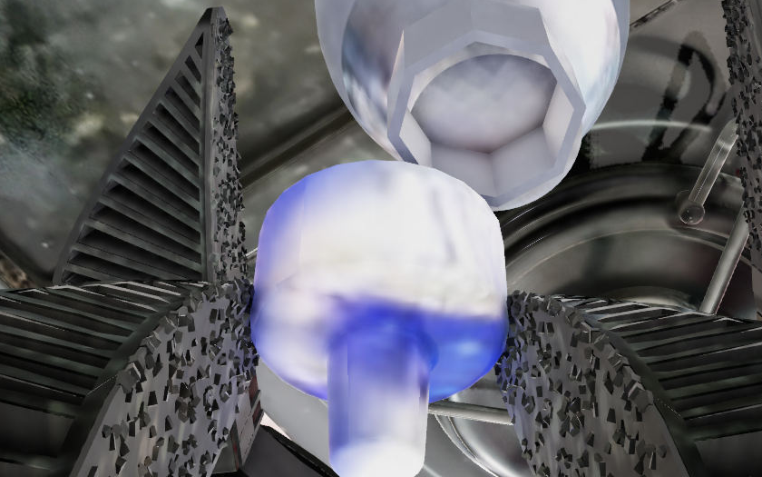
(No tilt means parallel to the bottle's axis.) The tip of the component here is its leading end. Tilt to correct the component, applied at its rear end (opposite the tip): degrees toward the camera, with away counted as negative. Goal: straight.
15.6°
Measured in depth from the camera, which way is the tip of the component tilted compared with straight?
Toward the camera
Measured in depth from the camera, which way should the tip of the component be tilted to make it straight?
Away from the camera
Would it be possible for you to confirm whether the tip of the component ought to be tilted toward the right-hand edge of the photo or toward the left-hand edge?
It ought to be tilted toward the left-hand edge.
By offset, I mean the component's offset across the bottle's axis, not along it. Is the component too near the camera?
No
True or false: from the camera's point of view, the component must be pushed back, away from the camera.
False
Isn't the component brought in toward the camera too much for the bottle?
No
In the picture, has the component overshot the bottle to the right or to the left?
It has overshot to the left.
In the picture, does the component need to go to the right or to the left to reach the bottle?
It needs to go to the right.
